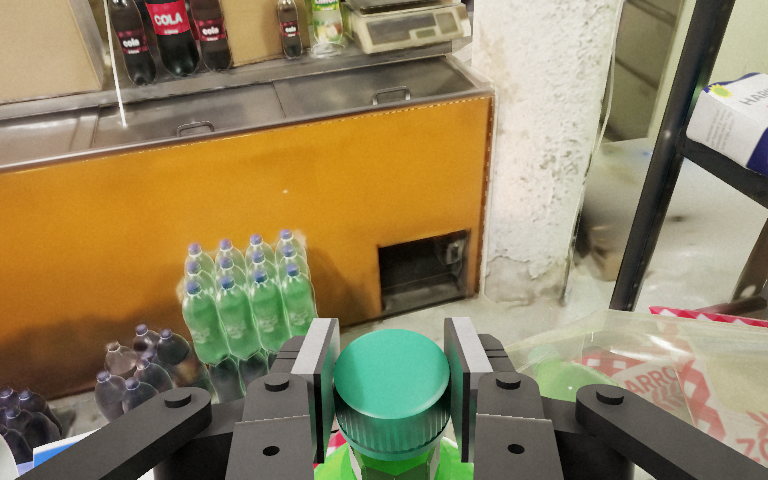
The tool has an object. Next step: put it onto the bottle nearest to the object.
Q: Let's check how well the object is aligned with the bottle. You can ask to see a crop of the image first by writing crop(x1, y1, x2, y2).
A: crop(300, 310, 460, 470)
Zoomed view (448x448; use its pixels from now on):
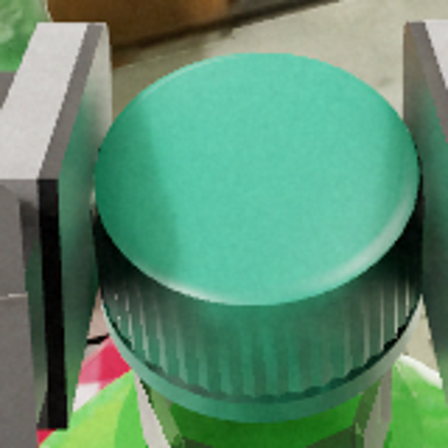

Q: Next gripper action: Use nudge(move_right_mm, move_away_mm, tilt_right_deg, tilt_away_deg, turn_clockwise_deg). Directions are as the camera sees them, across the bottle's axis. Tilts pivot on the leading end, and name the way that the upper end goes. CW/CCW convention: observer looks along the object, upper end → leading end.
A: nudge(-0.4, -1.5, 0, 0, 0)
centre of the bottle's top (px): x=263, y=355
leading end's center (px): x=261, y=276
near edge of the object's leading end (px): x=271, y=423
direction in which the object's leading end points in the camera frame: [0.05, 0.81, 0.58]
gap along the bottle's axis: 10.6 mm
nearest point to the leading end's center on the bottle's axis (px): x=258, y=289
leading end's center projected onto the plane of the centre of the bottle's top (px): x=266, y=341
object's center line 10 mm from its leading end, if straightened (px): x=257, y=208
